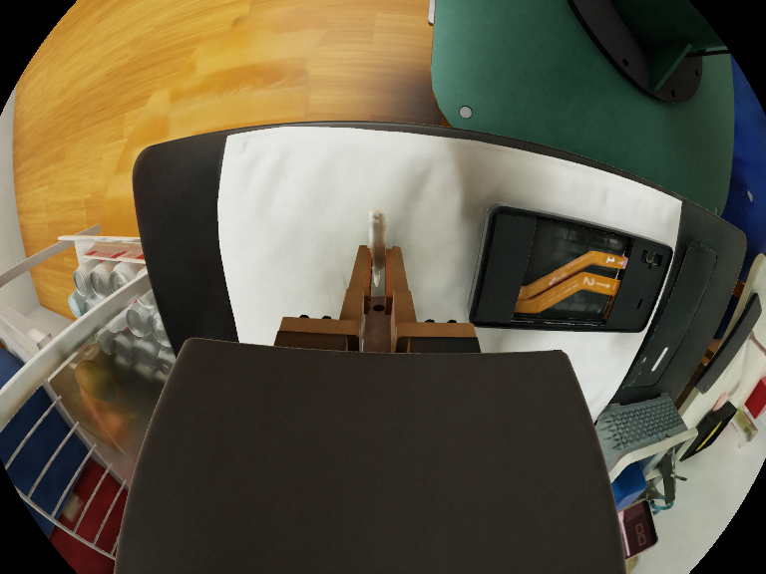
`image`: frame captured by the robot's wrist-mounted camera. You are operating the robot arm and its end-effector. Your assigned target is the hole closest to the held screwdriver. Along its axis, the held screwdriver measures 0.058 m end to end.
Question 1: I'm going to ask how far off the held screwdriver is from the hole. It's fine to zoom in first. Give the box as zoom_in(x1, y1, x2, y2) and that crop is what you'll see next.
zoom_in(320, 240, 420, 340)
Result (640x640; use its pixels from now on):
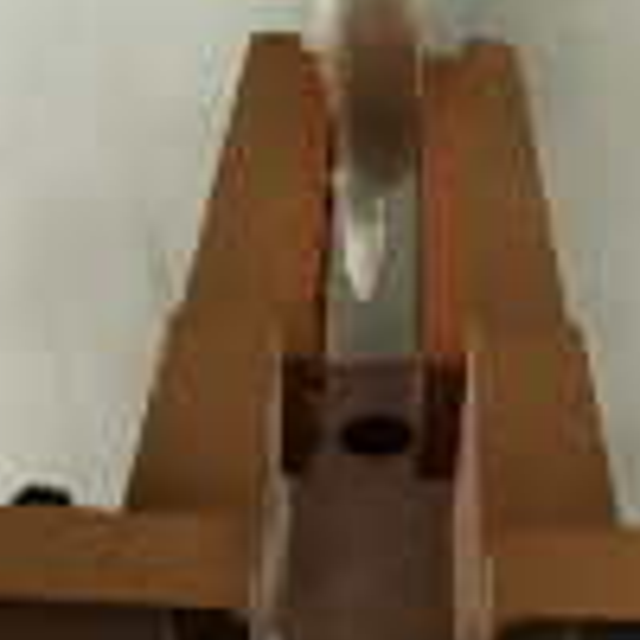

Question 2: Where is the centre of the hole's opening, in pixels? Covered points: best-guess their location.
x=375, y=436

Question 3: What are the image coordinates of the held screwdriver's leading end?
x=363, y=296

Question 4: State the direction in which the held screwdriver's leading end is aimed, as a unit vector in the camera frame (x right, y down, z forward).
[-0.02, 0.56, 0.83]

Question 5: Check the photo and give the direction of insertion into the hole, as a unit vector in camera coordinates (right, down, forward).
[0.10, 0.64, 0.76]

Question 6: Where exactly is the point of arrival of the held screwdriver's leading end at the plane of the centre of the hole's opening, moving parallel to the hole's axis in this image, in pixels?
x=374, y=358

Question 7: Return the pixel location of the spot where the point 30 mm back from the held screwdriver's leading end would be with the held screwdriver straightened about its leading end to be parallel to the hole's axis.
x=319, y=52

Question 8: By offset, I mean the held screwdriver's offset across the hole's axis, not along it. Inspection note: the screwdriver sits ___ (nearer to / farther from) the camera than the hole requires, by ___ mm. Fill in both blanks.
Farther from, 9.1 mm

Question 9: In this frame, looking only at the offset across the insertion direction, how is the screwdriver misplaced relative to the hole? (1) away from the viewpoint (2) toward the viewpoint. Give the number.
1

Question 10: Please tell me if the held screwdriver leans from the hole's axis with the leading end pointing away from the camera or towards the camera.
away

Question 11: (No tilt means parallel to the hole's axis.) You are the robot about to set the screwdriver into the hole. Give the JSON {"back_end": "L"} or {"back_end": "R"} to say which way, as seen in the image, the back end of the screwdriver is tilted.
{"back_end": "R"}

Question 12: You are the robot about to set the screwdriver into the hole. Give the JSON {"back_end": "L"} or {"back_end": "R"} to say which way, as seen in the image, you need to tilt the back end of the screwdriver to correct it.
{"back_end": "L"}
